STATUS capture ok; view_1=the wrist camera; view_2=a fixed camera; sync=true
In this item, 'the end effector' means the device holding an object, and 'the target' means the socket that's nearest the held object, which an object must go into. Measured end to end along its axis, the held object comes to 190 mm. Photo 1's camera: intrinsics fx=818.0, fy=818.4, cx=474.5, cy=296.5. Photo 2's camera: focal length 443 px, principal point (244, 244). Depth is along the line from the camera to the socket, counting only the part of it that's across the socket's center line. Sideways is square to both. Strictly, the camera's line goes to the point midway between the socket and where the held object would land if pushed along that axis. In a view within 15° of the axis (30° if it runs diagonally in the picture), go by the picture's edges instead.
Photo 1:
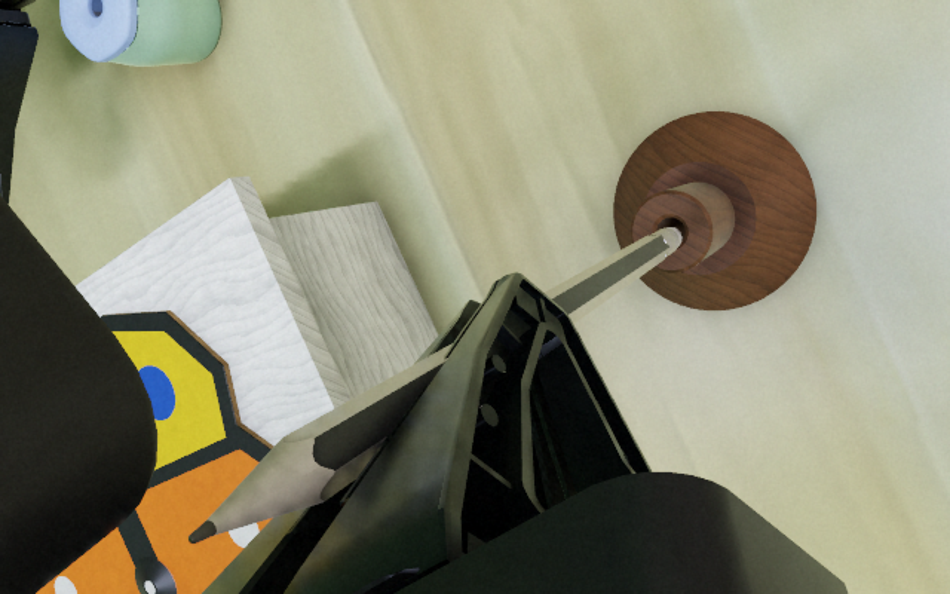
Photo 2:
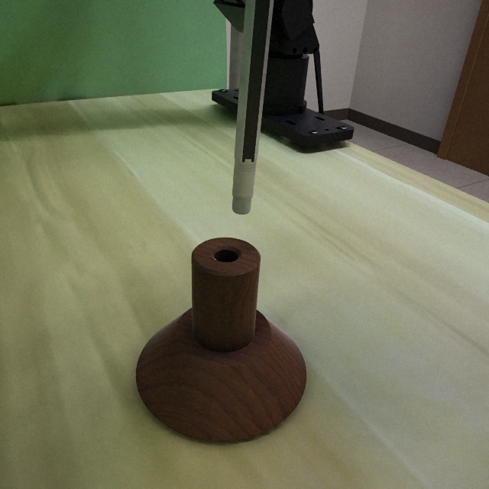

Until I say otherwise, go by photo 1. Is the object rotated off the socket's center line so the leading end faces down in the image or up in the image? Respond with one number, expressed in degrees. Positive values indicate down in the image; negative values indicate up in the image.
-1

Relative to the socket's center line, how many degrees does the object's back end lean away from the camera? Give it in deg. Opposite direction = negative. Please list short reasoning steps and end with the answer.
Leading end at (671, 237)
50 mm back along its center line: (624, 266)
If it were straight, that would be at (618, 264)
The difference has a component of 4.3 px toward the camera
At about 4.02 px/mm, that's 4.3 / 4.02 = 1.1 mm
Its back end leans asin(1.1 / 50) = 1° that way, so its leading end points away from the camera
Final answer: -1

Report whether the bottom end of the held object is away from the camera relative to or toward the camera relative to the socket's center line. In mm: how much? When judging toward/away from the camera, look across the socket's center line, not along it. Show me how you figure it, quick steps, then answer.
Photo 1: leading end at (671, 237), socket at (670, 232)
Photo 2: leading end at (241, 211), socket at (226, 253)
Let g be the gap along the axis, d the offset away from photo 1's camera, and s the offset downward in photo 1
s ≈ 1.7 mm
In photo 1 it looks 0.4 mm out along the axis: 0.27 g + 0.96 d - 0.01 s = 0.4
In photo 2 it looks 15.2 mm out along the axis: 0.84 g - 0.29 d - 0.46 s = 15.2
Solving: g = 17.5 mm, d = -4.5 mm
Final answer: Toward, 4.5 mm
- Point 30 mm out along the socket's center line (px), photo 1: (643, 245)
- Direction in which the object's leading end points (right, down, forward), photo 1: [0.43, -0.20, 0.88]
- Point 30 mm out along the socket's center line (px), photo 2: (229, 179)
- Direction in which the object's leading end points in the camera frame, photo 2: [-0.08, 0.85, 0.53]
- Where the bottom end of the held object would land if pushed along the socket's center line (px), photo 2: (238, 252)
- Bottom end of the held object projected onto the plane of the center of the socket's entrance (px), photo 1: (685, 230)
